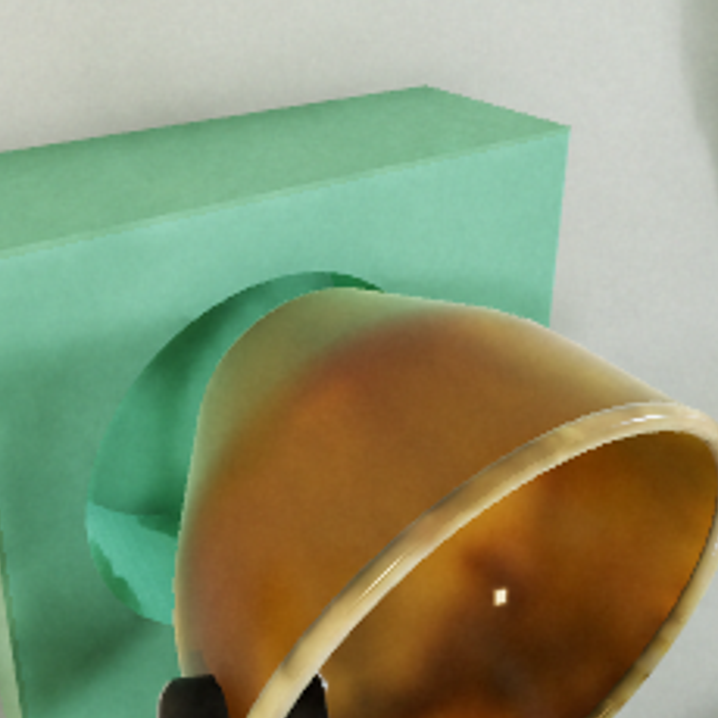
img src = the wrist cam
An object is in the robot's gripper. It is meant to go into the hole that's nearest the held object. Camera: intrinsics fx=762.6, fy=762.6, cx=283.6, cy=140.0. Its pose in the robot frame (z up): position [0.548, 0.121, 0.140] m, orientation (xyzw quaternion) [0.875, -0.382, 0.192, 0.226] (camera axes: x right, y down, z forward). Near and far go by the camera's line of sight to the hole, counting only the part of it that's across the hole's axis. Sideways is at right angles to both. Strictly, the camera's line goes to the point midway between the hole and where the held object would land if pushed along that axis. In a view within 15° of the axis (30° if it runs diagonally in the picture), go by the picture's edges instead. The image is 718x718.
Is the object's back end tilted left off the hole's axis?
Yes

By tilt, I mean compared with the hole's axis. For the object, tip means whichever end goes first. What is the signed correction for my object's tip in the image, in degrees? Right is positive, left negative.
-7°

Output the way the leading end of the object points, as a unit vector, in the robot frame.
[0.14, 0.08, -0.99]

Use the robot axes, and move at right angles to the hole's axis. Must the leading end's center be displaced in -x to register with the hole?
Yes

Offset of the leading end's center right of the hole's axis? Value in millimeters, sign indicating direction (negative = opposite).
+11.1

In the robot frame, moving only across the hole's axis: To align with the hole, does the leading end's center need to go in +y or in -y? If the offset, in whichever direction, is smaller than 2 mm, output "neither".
-y

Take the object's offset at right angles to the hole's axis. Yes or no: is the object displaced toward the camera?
Yes

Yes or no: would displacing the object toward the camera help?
No

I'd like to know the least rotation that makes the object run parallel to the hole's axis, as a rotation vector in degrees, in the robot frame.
[-4, 8, 0]

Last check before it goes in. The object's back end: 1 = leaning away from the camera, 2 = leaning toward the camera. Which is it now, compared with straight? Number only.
1

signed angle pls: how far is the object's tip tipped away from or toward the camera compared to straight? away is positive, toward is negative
-5°
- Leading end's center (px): (301, 379)
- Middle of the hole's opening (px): (276, 452)
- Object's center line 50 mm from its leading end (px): (512, 665)
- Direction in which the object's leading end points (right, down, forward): [-0.46, -0.40, 0.80]
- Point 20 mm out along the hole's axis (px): (343, 530)
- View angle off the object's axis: 51 degrees
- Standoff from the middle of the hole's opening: 3.2 mm
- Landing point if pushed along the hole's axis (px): (291, 370)
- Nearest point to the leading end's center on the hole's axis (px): (286, 463)
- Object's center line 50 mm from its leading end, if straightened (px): (538, 608)
